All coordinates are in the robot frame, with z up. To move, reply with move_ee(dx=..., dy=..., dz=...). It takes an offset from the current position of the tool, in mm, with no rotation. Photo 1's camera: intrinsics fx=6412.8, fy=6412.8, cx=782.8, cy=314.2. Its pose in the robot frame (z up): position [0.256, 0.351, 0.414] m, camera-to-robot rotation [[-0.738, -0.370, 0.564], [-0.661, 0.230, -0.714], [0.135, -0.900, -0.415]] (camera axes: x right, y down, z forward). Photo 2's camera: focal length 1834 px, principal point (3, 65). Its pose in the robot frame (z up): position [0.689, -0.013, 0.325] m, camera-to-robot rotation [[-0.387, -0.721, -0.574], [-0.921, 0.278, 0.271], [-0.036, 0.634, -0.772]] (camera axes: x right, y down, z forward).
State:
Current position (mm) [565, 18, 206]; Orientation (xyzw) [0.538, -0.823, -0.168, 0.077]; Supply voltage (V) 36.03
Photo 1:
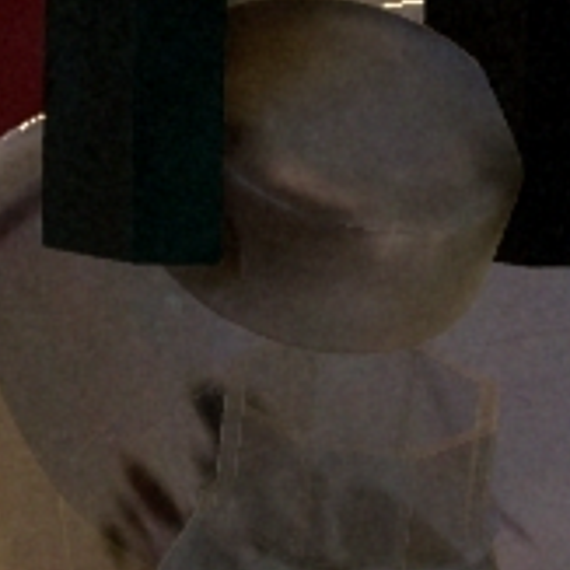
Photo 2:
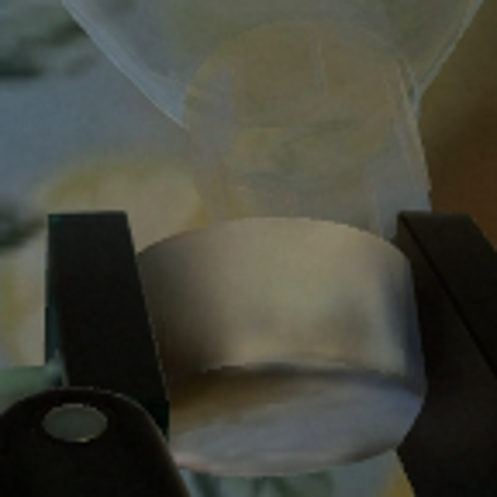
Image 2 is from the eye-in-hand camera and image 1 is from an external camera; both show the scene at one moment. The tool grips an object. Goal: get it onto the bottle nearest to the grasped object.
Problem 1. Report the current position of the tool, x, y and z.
[565, 18, 206]
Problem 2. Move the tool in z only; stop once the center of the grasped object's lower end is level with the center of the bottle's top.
move_ee(dx=0, dy=0, dz=-14)
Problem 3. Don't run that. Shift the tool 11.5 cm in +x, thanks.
move_ee(dx=115, dy=0, dz=0)
